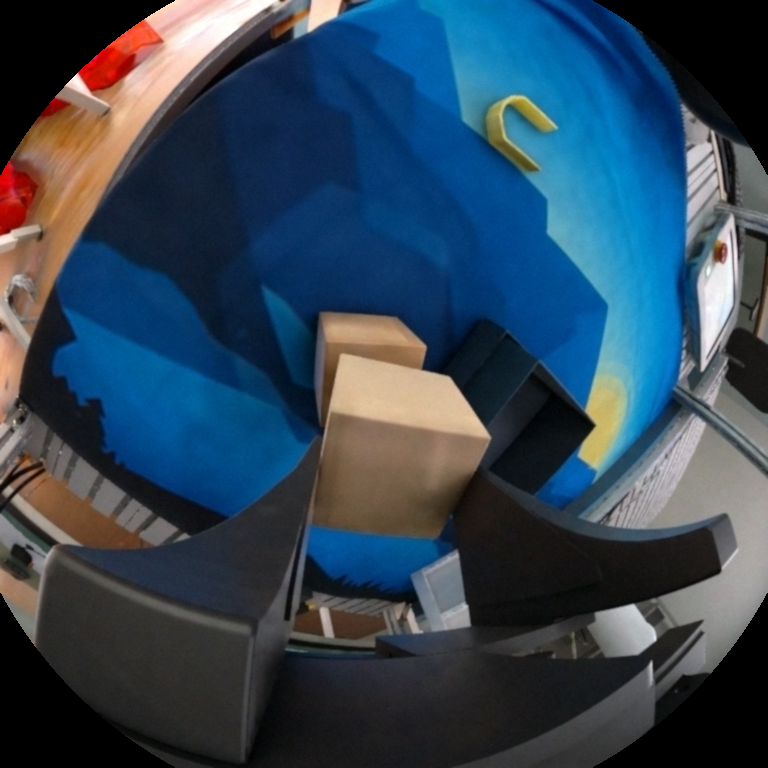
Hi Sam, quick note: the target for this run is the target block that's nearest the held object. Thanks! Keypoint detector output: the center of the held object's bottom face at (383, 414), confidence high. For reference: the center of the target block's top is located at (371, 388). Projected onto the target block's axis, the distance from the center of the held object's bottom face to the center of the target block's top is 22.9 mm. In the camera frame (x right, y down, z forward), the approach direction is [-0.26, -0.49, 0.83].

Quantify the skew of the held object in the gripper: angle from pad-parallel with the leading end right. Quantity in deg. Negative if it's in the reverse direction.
2
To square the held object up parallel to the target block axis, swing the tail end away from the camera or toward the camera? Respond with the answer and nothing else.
away
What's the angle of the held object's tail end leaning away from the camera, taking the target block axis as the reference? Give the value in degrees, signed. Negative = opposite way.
-10
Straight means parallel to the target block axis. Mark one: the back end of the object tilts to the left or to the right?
left
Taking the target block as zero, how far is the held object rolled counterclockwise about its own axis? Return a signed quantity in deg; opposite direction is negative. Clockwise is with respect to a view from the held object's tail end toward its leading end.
-6
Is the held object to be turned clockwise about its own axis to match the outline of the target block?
no
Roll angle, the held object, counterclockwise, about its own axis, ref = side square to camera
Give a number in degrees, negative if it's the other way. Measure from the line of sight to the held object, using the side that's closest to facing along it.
-22
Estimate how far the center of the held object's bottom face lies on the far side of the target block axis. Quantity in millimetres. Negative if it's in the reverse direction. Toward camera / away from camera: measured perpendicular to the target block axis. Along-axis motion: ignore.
3.9
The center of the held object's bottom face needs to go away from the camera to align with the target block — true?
no
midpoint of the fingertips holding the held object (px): (386, 449)
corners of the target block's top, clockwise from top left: (326, 340), (427, 346), (408, 425), (319, 428)
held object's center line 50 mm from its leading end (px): (392, 474)
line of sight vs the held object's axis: 30°
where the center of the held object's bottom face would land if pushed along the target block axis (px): (373, 393)
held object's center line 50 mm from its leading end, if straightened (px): (413, 480)
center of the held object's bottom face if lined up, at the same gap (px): (381, 409)
